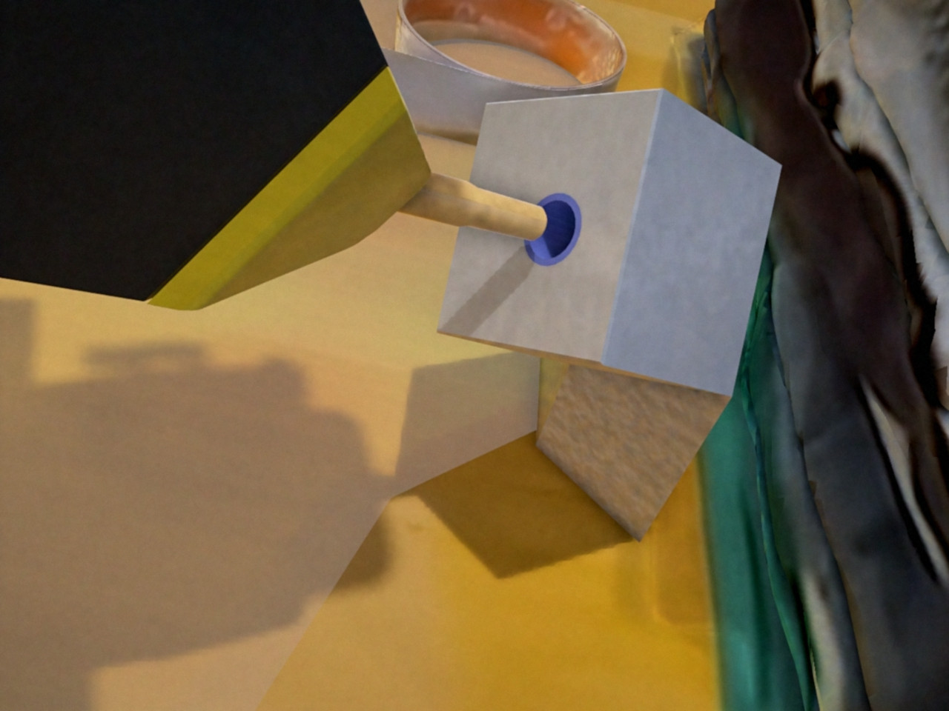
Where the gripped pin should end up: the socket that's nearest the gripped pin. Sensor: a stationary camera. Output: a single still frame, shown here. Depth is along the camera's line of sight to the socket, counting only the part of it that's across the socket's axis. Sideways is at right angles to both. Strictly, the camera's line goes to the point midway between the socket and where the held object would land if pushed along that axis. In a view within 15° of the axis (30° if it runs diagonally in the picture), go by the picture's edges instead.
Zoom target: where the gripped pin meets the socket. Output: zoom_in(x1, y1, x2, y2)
zoom_in(360, 90, 620, 350)
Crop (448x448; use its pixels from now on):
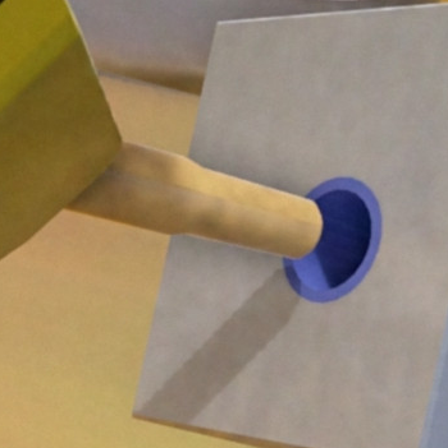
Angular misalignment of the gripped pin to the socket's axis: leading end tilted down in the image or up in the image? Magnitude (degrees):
5.5° up
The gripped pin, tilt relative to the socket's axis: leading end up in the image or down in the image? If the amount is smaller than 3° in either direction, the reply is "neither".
Up
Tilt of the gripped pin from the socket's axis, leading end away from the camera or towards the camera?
Towards
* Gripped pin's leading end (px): (307, 231)
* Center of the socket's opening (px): (330, 239)
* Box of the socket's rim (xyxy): [291, 189, 371, 290]
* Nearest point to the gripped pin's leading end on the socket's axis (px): (307, 230)
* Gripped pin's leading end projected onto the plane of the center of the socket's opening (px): (331, 240)
